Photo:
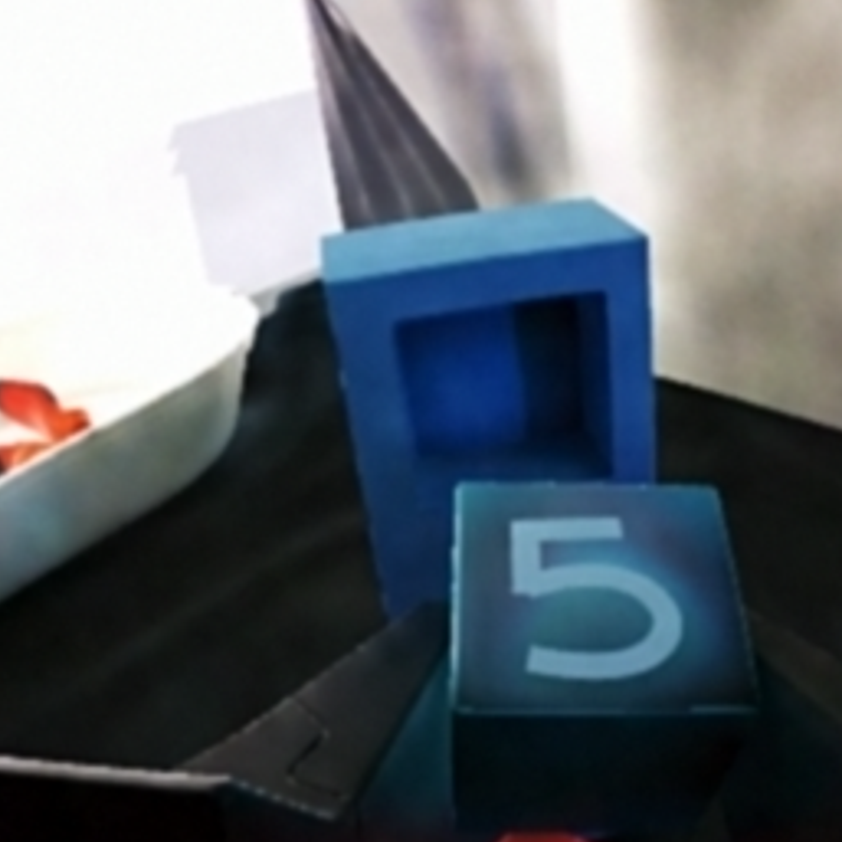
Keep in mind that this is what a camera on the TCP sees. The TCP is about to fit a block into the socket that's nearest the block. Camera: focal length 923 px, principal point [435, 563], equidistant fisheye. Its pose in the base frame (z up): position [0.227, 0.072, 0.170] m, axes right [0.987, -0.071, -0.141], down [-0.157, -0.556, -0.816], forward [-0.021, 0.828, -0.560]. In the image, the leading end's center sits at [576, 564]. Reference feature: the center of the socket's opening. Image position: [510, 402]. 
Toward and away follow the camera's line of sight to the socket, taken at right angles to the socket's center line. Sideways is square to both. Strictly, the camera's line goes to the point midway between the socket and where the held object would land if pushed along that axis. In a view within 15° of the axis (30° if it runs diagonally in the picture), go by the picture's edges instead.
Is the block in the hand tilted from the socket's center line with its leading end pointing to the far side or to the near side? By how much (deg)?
near side, 12 degrees

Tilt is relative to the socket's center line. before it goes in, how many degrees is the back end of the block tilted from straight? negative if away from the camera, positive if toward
-12°

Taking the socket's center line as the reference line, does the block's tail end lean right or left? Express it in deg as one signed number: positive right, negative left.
-16

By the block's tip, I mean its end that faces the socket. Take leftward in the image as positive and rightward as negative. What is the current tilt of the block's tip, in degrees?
-16°

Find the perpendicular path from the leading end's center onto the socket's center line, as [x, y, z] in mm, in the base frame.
[-0.5, 0.0, 6.7]

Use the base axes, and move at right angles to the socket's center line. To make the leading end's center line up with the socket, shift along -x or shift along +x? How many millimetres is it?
-x, 0.5 mm

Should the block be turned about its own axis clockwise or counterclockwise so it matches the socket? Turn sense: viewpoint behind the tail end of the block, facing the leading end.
counterclockwise

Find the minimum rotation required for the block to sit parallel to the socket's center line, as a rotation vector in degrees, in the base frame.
[-16, -1, 12]

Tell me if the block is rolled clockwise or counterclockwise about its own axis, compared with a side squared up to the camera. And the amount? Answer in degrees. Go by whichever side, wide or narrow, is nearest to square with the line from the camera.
clockwise, 9 degrees

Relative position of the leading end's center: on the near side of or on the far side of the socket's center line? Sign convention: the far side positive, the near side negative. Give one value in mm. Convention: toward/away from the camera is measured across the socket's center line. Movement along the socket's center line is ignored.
6.6

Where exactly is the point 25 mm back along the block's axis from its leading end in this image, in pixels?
[589, 742]

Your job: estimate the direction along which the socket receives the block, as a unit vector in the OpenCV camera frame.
[-0.13, -0.55, 0.83]

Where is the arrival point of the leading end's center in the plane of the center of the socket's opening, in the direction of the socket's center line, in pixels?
[517, 441]
